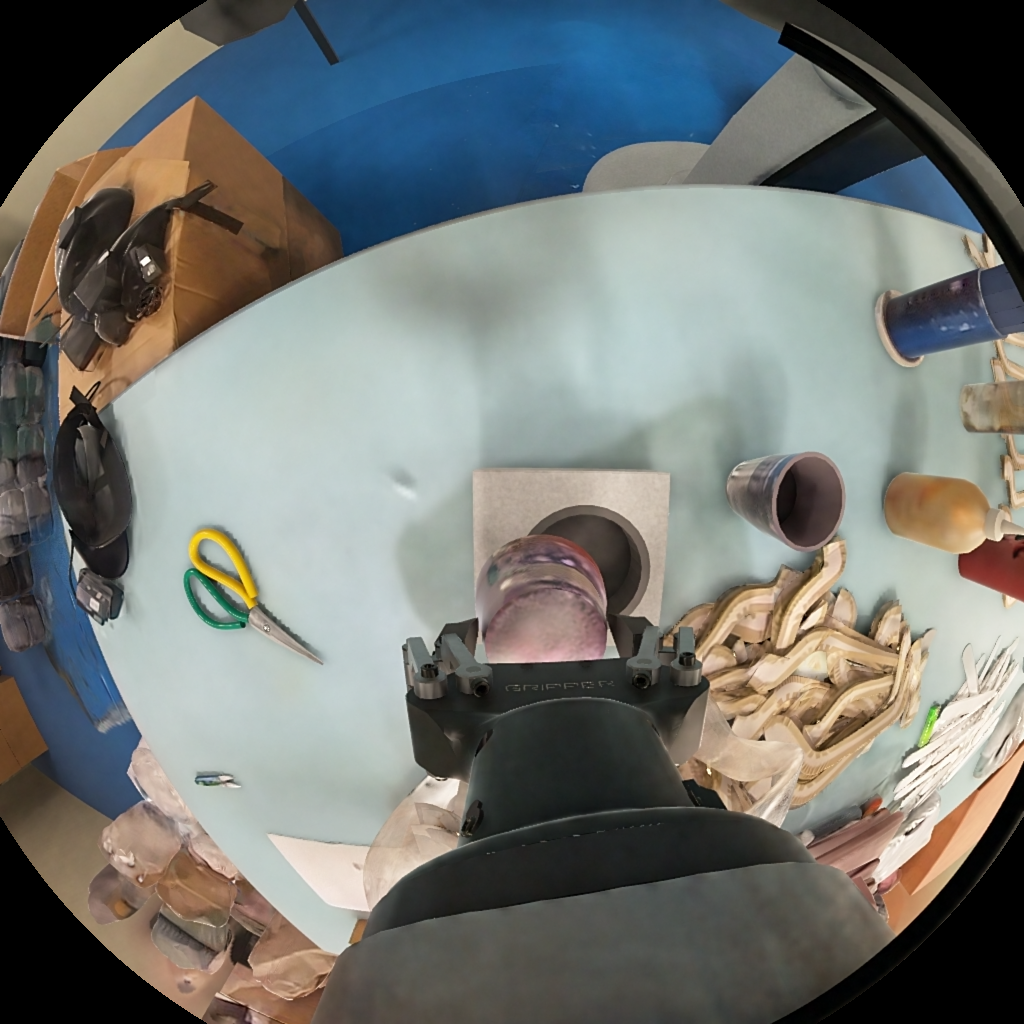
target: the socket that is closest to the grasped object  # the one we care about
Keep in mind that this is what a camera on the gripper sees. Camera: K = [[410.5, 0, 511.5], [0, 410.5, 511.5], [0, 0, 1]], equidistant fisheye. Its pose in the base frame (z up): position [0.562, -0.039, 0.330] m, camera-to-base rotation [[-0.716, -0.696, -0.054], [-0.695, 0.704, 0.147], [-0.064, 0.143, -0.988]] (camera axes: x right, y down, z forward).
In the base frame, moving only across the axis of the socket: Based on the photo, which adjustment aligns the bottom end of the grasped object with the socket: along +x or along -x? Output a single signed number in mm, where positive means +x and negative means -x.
-18.6
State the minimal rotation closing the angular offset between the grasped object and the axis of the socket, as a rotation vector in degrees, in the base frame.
[0, 5, 0]
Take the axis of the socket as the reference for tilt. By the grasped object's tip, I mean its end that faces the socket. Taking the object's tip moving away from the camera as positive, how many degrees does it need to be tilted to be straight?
3.8°
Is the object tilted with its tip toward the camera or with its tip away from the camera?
It's tilted 3.8° with its tip toward the camera.
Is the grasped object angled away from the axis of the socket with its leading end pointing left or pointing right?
Left
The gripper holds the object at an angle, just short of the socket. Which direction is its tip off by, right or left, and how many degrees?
Left, 2.5 degrees
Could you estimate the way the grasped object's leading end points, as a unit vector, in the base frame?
[0.08, 0.00, -1.00]
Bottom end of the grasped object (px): x=539, y=597
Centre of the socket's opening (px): x=584, y=573
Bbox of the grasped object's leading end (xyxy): [474, 534, 603, 652]
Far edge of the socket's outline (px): x=592, y=626
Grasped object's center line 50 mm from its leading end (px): x=545, y=634
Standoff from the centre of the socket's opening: 35.0 mm
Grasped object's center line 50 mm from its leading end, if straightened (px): x=539, y=630
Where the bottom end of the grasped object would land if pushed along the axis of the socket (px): x=539, y=580
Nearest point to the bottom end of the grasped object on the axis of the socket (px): x=589, y=588
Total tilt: 4.5°
